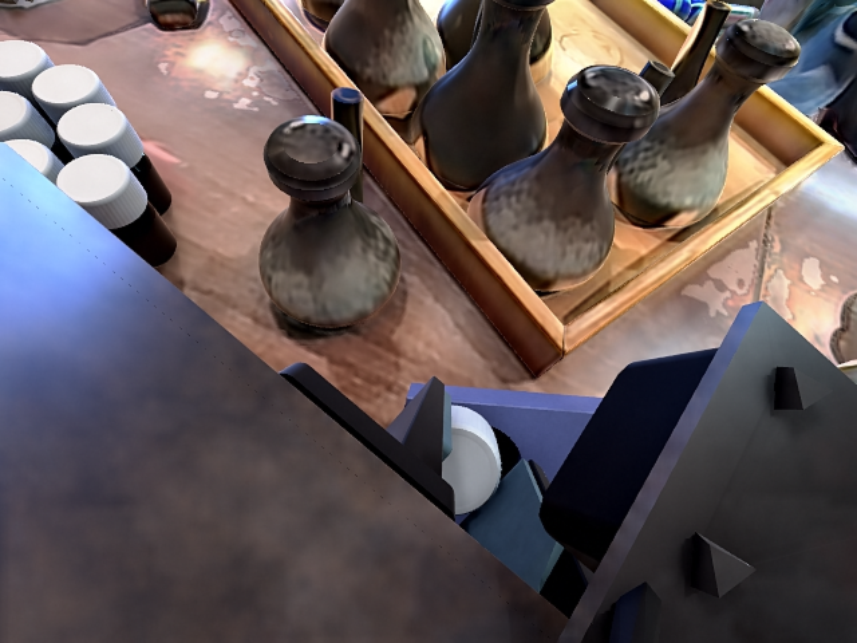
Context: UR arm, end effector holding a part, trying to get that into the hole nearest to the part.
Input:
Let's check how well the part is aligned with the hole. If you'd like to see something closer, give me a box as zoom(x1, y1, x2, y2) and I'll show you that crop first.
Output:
zoom(330, 330, 560, 560)
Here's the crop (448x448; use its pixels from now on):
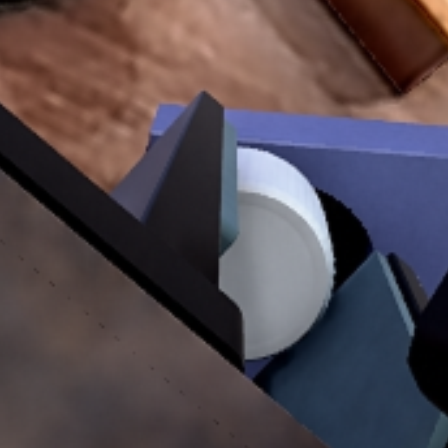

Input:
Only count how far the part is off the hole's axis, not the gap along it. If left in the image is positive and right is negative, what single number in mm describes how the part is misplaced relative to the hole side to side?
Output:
+7 mm

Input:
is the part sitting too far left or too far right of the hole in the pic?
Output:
too far left

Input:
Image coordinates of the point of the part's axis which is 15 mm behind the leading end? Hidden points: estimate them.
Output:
(239, 273)

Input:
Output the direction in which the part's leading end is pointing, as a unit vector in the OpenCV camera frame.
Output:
[0.05, -0.10, 0.99]

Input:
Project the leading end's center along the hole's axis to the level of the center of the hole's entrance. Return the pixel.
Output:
(239, 212)

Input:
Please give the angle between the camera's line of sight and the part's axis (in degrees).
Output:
22.3°

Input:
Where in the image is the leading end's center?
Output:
(239, 230)

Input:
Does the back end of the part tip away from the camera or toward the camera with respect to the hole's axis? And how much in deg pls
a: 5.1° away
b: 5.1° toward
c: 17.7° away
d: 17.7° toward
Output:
b

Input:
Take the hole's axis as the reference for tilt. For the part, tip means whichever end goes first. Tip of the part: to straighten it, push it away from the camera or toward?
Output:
Toward

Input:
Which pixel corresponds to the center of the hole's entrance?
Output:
(282, 268)

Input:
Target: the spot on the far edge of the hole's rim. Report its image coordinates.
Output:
(282, 351)

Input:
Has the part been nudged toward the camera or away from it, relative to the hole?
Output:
Toward it

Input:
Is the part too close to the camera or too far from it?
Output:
Too close

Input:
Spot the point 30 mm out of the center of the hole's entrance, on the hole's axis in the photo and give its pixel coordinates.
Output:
(288, 388)
